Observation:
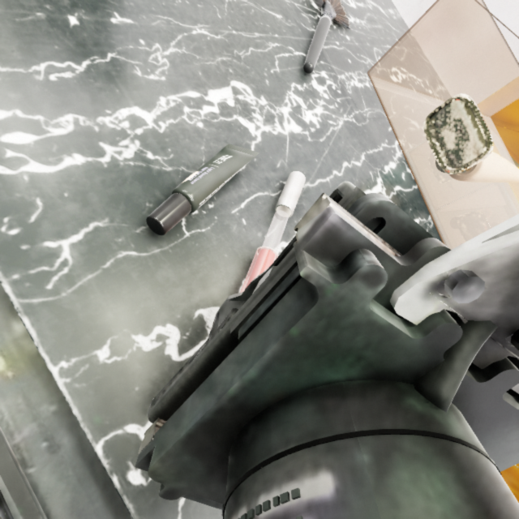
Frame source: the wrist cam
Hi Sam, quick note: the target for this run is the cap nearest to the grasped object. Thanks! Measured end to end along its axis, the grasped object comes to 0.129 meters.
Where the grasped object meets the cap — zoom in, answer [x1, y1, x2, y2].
[220, 170, 320, 270]
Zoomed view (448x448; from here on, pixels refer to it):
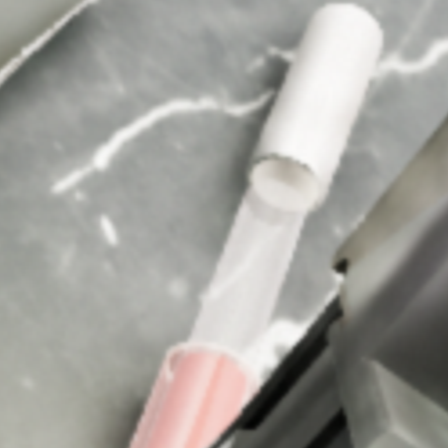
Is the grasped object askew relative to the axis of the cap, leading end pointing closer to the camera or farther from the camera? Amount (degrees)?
3° farther
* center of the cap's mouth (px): (284, 185)
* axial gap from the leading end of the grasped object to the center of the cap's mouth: 0.0067 m
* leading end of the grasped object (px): (275, 203)
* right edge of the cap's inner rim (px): (317, 198)
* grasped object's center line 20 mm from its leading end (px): (242, 292)
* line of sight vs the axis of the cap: 48°
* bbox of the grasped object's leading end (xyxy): [245, 179, 306, 227]
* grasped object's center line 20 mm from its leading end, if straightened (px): (238, 294)
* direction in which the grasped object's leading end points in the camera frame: [0.30, -0.77, 0.57]
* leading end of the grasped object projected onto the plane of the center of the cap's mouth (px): (287, 175)
